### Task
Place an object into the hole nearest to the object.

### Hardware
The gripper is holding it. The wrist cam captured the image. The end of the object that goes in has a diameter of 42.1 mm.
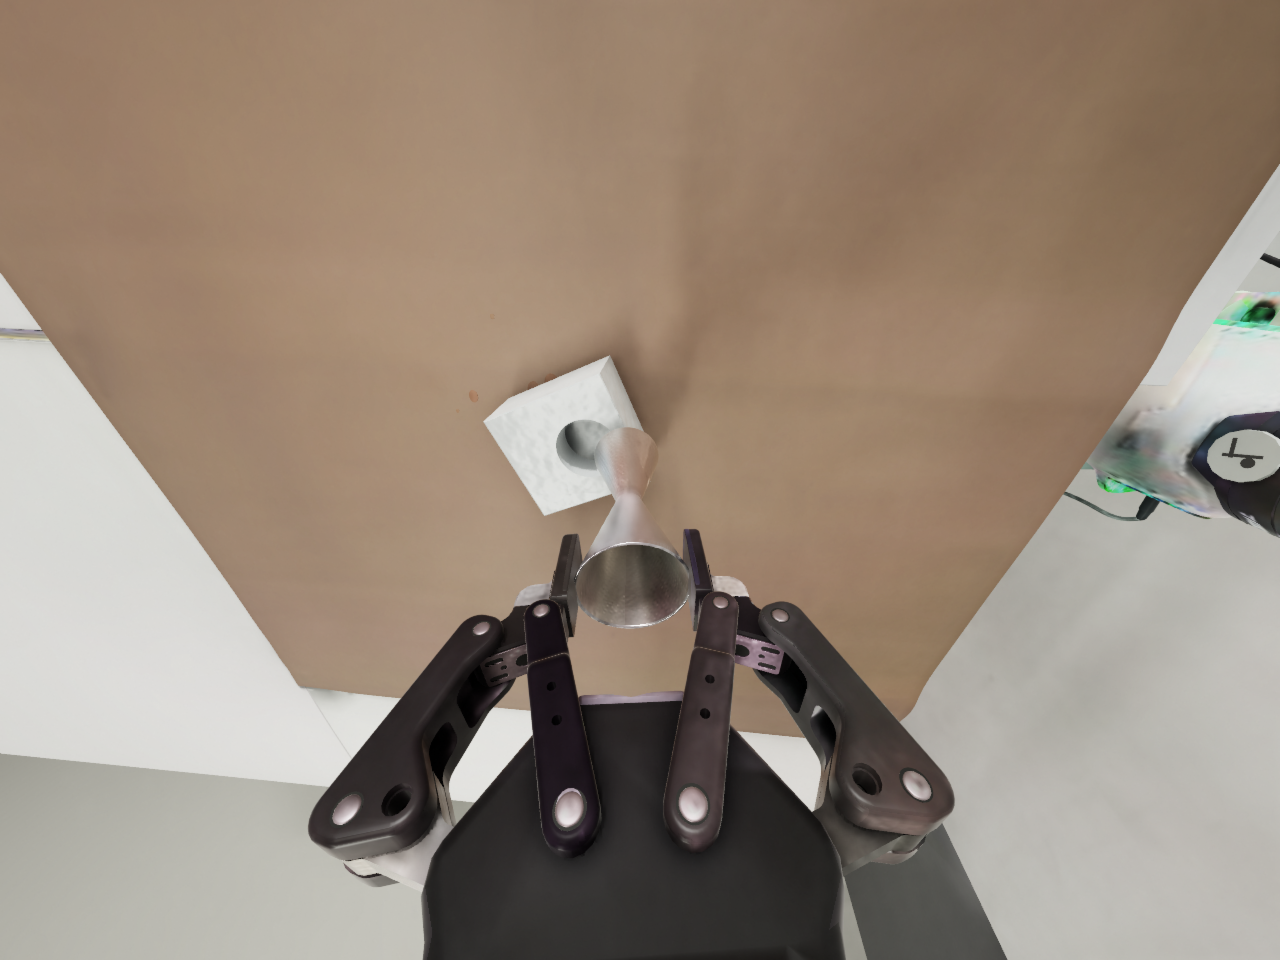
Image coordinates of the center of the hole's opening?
[587, 449]
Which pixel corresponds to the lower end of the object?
[626, 456]
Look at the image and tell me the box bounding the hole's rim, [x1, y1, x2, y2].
[555, 419, 619, 476]
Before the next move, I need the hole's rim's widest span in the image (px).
64
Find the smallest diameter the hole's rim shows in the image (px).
56
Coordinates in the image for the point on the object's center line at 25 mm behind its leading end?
[627, 475]
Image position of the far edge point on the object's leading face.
[617, 483]
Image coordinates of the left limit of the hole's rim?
[556, 439]
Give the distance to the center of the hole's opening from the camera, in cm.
26.9 cm
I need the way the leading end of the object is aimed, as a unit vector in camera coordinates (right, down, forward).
[-0.05, -0.51, 0.86]
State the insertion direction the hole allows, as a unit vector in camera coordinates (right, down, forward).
[0.07, -0.51, 0.86]
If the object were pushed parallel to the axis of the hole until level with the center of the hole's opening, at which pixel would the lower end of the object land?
[627, 450]
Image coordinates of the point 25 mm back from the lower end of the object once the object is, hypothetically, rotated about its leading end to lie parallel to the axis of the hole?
[622, 475]
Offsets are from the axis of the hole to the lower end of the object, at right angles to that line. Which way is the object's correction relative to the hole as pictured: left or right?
Left
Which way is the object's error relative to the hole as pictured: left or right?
Right
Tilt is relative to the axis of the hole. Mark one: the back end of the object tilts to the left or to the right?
right
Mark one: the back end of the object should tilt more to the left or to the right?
left
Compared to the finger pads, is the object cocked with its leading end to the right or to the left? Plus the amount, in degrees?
2° left
